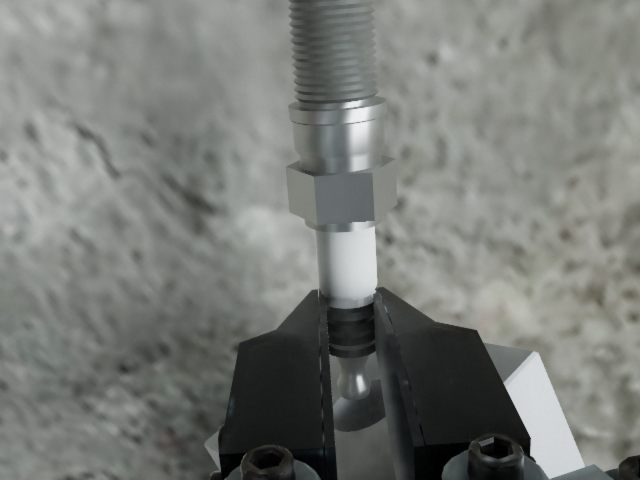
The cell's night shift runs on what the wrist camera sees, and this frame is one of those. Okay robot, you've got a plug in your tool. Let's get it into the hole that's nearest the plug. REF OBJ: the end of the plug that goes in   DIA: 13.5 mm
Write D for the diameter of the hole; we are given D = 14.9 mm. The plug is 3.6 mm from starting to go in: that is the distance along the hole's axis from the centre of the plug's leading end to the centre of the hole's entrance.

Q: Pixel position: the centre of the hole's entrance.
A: (364, 404)

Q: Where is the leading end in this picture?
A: (354, 392)

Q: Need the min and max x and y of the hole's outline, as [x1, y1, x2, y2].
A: [328, 379, 400, 431]

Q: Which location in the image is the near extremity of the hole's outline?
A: (374, 424)

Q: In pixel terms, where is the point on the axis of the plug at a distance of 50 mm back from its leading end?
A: (338, 127)

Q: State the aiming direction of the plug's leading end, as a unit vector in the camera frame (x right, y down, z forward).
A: [0.07, 0.94, 0.33]

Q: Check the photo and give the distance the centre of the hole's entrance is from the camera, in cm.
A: 14.1 cm

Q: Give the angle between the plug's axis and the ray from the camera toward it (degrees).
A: 59°

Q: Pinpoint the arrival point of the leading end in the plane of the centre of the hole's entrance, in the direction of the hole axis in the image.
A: (362, 407)

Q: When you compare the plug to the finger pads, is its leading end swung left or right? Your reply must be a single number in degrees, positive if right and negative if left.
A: +1

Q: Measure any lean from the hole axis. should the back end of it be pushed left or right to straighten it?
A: left
